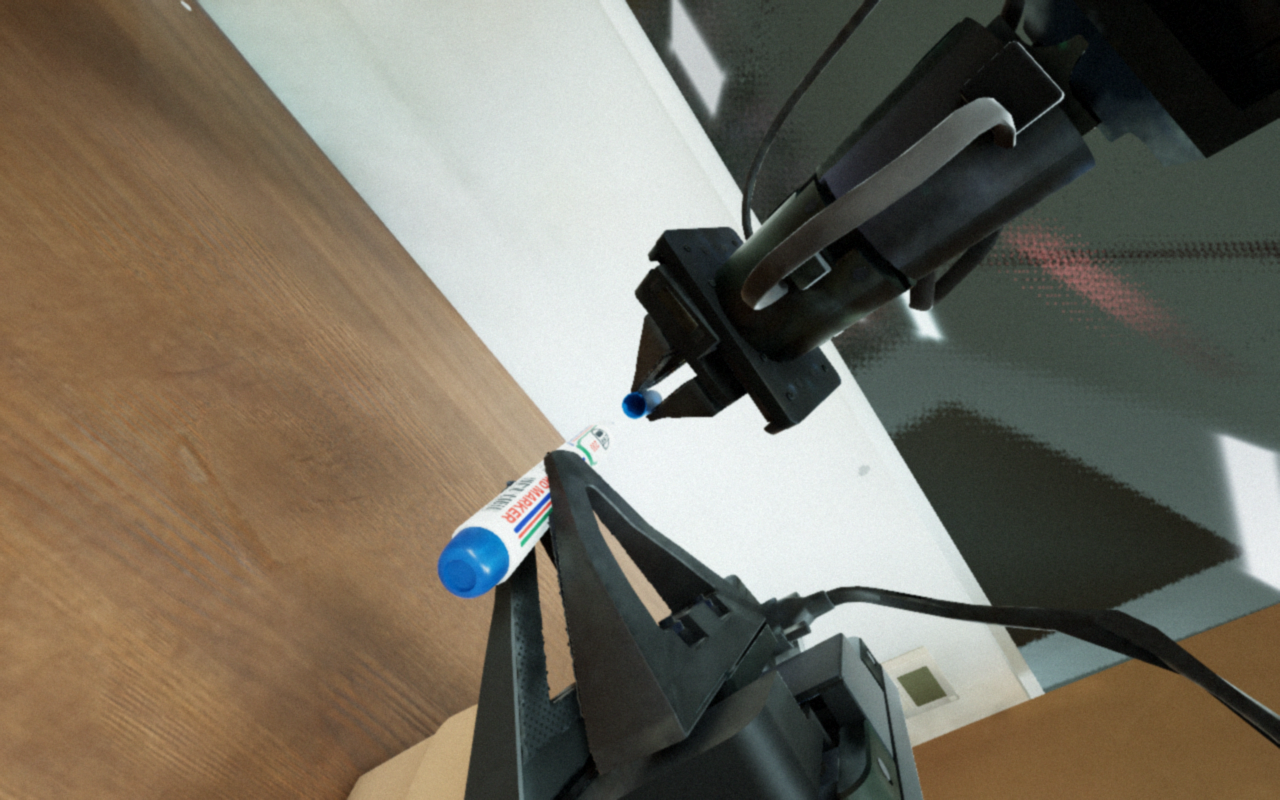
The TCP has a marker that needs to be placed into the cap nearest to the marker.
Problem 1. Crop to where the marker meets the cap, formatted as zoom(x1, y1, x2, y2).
zoom(570, 380, 670, 480)
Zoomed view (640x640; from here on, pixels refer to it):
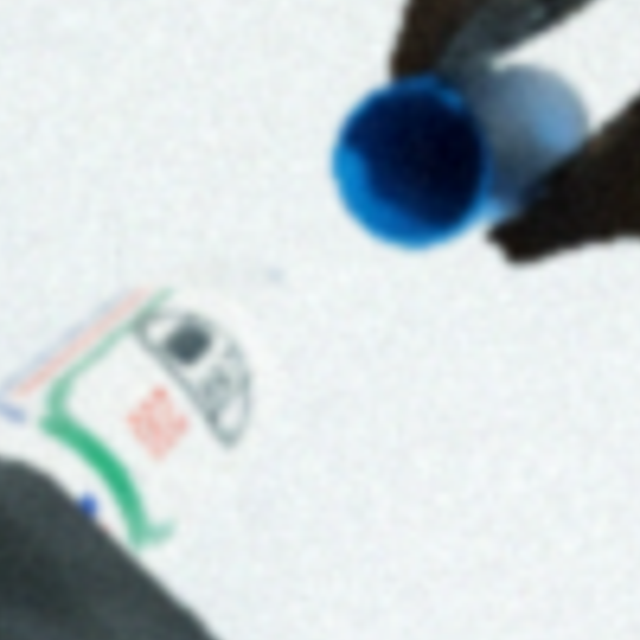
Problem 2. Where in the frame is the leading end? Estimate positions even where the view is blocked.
(271, 282)
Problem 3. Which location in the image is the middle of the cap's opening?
(411, 165)
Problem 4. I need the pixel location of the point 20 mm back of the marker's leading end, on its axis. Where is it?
(204, 348)
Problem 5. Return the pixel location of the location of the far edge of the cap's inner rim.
(344, 186)
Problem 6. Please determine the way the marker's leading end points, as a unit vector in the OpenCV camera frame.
[0.18, -0.19, 0.97]
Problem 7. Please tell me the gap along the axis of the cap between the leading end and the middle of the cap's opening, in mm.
26
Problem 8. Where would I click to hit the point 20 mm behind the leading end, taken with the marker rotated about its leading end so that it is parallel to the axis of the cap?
(172, 317)
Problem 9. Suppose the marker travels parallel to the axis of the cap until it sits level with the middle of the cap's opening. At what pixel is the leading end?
(376, 244)
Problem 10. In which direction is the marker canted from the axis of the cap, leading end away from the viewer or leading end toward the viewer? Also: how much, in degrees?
5° away
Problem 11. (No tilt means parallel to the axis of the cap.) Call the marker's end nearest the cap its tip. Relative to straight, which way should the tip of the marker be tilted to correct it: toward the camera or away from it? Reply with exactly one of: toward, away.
toward
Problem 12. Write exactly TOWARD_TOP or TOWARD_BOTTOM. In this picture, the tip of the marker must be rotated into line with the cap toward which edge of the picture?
TOWARD_BOTTOM
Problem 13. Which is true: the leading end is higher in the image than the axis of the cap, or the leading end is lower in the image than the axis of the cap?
Lower
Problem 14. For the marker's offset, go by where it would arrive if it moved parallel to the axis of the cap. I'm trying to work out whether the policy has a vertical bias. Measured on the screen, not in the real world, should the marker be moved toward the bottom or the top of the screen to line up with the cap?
Top
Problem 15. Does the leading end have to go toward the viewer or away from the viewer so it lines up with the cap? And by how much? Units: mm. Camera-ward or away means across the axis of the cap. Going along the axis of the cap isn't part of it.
5 mm toward
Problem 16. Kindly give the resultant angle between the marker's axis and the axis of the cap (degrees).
10
